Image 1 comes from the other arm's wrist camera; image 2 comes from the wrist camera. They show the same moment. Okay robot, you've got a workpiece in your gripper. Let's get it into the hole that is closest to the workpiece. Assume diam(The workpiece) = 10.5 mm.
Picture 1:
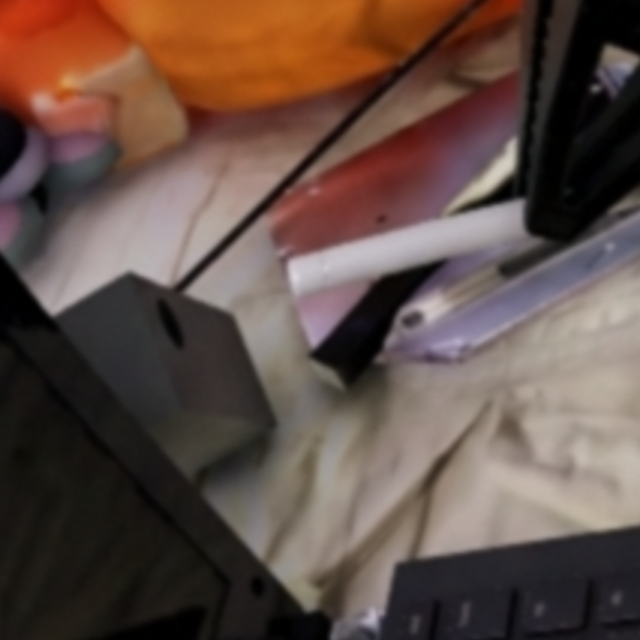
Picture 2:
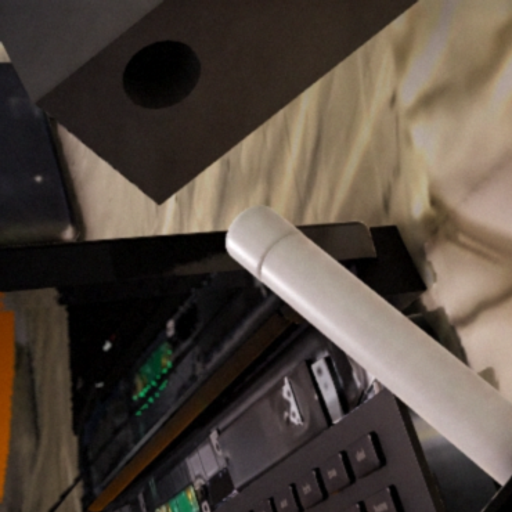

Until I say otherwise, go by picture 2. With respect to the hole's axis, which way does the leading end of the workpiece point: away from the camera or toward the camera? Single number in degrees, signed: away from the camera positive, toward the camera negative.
-7

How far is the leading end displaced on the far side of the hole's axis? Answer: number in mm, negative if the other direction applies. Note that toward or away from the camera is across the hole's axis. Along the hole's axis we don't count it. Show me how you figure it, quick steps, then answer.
Picture 2: leading end at (245, 227), hole at (162, 75)
Picture 1: leading end at (290, 280), hole at (170, 323)
Let g be the gap along the axis, d the offset away from picture 2's camera, and s the offset to the right in picture 2
s ≈ -2.1 mm
In picture 2 it looks 27.9 mm out along the axis: 0.64 g + 0.77 d + 0.01 s = 27.9
In picture 1 it looks 33.2 mm out along the axis: 0.97 g - 0.11 d + 0.23 s = 33.2
Solving: g = 35.5 mm, d = 6.8 mm
=> 6.8

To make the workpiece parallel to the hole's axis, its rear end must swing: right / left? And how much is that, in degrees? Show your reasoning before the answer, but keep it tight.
Leading end at (245, 227)
50 mm back along its center line: (463, 407)
If it were straight, that would be at (388, 452)
The difference has a component of 89.0 px right
At about 6.87 px/mm, that's 89.0 / 6.87 = 13.0 mm
Its rear end leans asin(13.0 / 50) = 15° that way, so its leading end points left
=> left, 15°
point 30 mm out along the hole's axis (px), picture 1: (266, 270)
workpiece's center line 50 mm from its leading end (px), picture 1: (471, 231)
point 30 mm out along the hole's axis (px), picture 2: (227, 176)
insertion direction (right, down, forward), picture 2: [-0.51, -0.67, 0.54]
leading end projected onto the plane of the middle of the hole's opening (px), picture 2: (168, 105)
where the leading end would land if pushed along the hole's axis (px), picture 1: (175, 344)

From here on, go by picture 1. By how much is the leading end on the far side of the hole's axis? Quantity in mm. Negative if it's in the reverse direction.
-4.7

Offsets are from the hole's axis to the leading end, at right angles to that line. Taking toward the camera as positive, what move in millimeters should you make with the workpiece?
-4.7 mm
